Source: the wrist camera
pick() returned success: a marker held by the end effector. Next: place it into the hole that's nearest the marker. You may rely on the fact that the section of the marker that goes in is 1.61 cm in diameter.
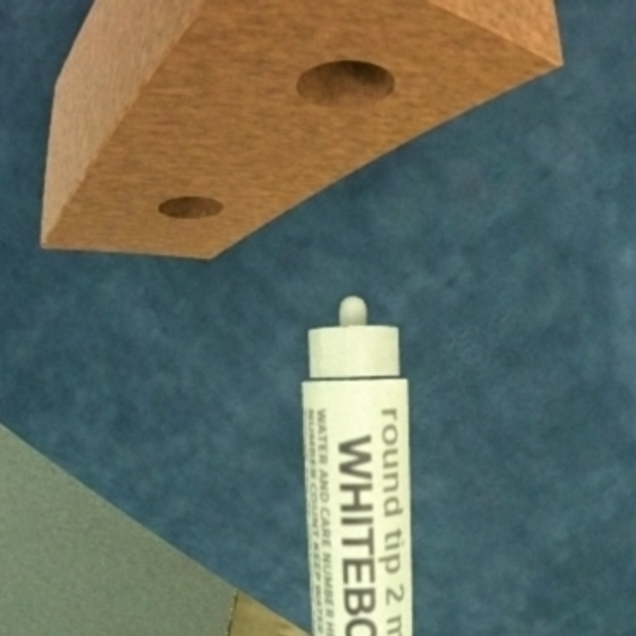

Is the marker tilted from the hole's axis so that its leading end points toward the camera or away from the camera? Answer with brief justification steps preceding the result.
Leading end at [352, 296]
50 mm back along its center line: [361, 611]
If it were straight, that would be at [365, 621]
The difference has a component of 8.0 px away from the camera
At about 1.56 px/mm, that's 8.0 / 1.56 = 5.1 mm
Its back end leans asin(5.1 / 50) = 6° that way, so its leading end points toward the camera
Answer: Toward
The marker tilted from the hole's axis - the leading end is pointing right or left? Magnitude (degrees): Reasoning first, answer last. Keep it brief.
Leading end at [352, 296]
50 mm back along its center line: [361, 611]
If it were straight, that would be at [365, 621]
The difference has a component of 2.7 px left
At about 6.3 px/mm, that's 2.7 / 6.3 = 0.4 mm
Its back end leans asin(0.4 / 50) = 0° that way
Answer: 0°
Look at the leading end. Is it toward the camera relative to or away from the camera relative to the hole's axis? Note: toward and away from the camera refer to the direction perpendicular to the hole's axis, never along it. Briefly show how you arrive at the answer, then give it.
Leading end at [352, 296], hole at [345, 85]
Gap along the axis ≈ 40.5 mm
Pushed straight in, it lands at [346, 68]
Its miss has a component of 16.6 px toward the camera
Scale that way ≈ 2.84 px/mm
Offset = 16.6 / 2.84 = 5.8 mm
Answer: Toward
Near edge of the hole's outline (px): [345, 60]
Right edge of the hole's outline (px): [395, 84]
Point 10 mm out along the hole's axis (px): [346, 134]
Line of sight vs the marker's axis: 83°
